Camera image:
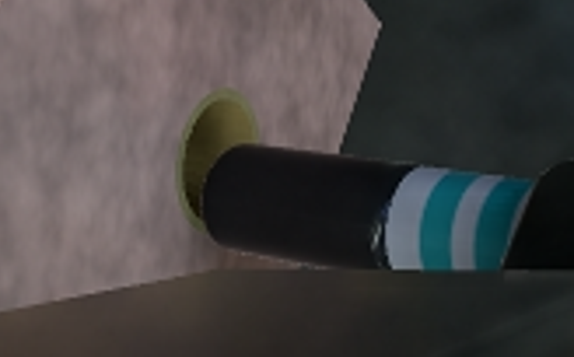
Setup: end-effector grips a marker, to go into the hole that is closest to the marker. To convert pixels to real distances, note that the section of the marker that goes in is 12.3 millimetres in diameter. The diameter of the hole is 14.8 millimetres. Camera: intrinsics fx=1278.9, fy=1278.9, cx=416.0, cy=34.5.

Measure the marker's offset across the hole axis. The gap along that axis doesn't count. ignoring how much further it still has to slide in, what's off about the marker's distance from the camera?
it's too close
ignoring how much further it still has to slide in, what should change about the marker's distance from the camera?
make it farther
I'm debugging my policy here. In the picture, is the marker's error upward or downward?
Downward
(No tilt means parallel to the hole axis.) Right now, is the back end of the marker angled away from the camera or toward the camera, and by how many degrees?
Toward the camera, 9 degrees
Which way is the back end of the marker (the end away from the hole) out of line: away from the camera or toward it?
Toward it
